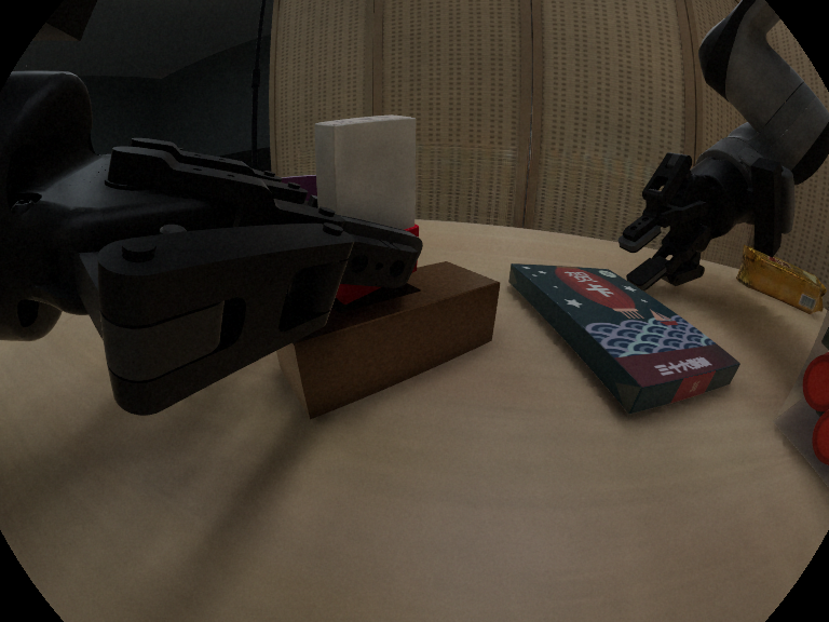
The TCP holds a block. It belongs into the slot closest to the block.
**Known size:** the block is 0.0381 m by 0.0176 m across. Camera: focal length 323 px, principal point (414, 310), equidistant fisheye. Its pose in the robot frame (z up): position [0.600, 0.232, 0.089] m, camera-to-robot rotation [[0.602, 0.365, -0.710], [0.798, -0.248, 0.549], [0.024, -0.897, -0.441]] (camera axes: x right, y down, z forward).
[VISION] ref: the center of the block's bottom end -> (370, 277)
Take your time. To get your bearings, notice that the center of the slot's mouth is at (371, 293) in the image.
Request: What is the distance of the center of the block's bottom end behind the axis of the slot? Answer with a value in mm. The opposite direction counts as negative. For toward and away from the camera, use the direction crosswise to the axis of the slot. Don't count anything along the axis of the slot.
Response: 1.1
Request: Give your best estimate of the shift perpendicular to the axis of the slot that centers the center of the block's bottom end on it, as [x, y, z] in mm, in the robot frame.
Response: [1.0, -0.4, 0.0]
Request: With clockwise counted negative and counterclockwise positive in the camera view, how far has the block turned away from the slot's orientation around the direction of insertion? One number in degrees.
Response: +6°
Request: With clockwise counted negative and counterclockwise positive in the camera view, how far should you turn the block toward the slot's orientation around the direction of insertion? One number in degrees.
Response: -6°
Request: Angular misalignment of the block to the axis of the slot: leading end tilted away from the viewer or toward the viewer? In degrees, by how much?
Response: Away, 14°
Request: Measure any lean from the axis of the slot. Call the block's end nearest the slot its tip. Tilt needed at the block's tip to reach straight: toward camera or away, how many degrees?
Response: Toward, 14°
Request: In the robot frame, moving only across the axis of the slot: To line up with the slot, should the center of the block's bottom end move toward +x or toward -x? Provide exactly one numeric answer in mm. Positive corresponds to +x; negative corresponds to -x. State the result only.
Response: 1.0
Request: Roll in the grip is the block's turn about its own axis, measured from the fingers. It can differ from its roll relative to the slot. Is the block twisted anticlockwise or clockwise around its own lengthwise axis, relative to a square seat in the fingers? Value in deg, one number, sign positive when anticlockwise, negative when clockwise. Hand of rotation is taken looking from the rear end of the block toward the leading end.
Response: 7
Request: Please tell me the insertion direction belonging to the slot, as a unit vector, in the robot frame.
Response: [0.00, 0.00, -1.00]
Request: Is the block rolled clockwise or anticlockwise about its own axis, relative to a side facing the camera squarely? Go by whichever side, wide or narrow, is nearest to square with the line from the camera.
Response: Anticlockwise
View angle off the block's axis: 56°
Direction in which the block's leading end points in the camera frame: [-0.04, 0.77, 0.64]
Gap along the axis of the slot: 6.9 mm
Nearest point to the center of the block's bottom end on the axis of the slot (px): (371, 278)
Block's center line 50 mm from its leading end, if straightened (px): (369, 157)
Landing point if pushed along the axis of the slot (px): (371, 292)
